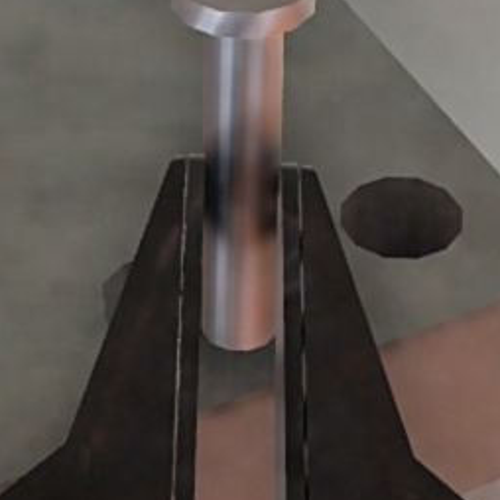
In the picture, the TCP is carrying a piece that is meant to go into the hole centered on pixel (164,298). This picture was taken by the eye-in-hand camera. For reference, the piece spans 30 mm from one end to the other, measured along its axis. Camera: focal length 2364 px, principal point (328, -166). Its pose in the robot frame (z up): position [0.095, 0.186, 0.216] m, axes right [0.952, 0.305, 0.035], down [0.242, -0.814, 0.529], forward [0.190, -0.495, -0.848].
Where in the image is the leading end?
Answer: (239, 325)
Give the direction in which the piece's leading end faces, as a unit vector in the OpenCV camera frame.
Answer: [-0.03, 0.88, 0.47]
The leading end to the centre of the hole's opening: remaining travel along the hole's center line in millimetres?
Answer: 2.4 mm
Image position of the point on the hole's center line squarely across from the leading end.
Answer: (163, 273)
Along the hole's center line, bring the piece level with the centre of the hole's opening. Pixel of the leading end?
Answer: (239, 350)
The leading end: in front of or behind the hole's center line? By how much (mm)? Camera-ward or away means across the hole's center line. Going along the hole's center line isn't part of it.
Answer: in front, 5.7 mm
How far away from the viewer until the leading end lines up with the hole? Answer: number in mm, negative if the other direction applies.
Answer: 5.7
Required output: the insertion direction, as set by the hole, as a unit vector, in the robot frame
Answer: [0.29, -0.96, 0.00]
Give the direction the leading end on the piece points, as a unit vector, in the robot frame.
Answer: [0.28, -0.96, 0.07]
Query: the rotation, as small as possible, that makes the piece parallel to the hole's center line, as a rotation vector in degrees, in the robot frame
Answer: [4, 1, 1]
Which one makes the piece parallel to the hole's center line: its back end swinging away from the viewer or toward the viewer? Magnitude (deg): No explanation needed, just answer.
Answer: toward, 4°
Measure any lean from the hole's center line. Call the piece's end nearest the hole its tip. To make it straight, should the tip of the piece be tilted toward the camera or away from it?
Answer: The tip should be tilted 4° away from the camera.
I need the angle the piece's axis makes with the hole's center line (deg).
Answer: 4°
